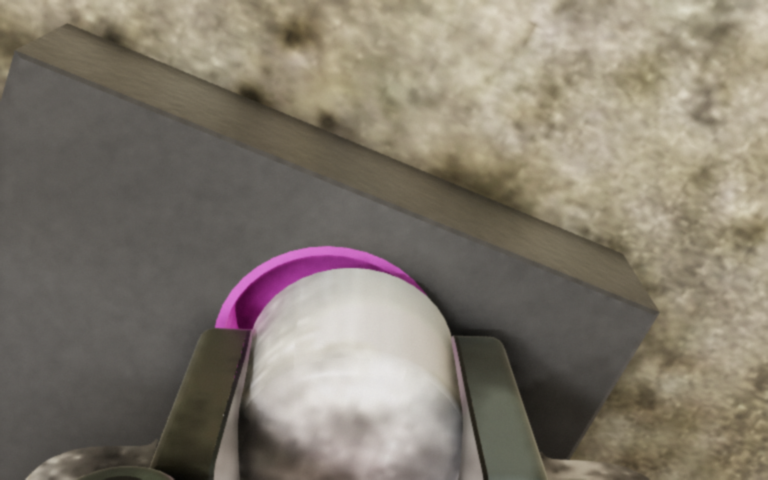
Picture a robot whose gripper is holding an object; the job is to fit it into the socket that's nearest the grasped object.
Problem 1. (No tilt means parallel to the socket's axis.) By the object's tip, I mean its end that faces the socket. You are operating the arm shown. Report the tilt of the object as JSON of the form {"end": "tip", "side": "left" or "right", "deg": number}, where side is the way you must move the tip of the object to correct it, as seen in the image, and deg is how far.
{"end": "tip", "side": "right", "deg": 1.5}
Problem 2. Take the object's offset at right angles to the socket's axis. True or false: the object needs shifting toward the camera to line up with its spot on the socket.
False
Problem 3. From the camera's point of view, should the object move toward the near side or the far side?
Toward the far side.
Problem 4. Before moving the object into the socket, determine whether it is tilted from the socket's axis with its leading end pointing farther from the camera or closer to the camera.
Closer
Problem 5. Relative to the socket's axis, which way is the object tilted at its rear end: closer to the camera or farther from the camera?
Farther
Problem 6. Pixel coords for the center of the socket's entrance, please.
(329, 353)
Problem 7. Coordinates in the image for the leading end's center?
(351, 359)
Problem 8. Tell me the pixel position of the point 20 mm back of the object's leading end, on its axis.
(350, 452)
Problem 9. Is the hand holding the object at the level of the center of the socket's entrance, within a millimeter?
No
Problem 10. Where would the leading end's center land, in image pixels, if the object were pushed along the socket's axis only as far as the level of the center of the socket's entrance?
(351, 342)
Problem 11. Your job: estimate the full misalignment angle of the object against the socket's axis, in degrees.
3.6°
